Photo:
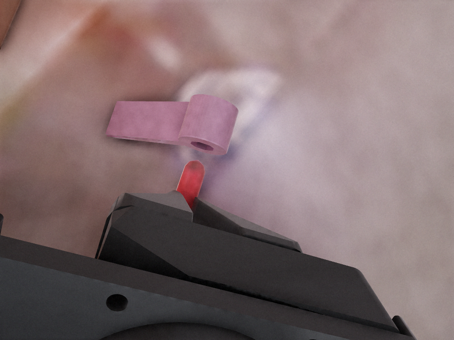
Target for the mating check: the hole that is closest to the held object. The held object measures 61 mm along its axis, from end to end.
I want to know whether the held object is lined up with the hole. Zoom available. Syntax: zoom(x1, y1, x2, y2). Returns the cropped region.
zoom(140, 130, 240, 230)
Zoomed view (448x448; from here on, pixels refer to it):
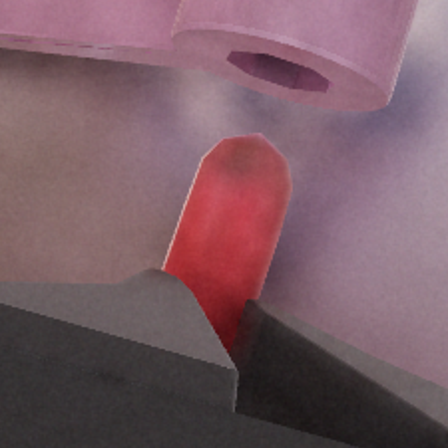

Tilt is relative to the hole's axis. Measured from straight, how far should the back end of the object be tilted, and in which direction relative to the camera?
15°, toward the camera

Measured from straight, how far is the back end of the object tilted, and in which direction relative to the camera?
15°, away from the camera

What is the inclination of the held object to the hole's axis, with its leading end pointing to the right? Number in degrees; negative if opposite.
+1

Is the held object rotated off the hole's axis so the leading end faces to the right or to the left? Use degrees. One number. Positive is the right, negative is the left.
+1

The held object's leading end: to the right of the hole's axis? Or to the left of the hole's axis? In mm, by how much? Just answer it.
0 mm

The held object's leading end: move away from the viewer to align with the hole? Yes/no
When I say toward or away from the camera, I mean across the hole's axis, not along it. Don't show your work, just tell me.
No

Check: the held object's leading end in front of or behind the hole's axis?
Behind
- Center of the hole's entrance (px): (279, 71)
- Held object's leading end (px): (259, 132)
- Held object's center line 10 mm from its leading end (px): (228, 229)
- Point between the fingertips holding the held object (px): (186, 342)
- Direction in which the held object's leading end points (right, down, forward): [0.30, -0.95, -0.05]
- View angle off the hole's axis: 76°
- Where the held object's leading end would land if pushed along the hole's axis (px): (274, 80)
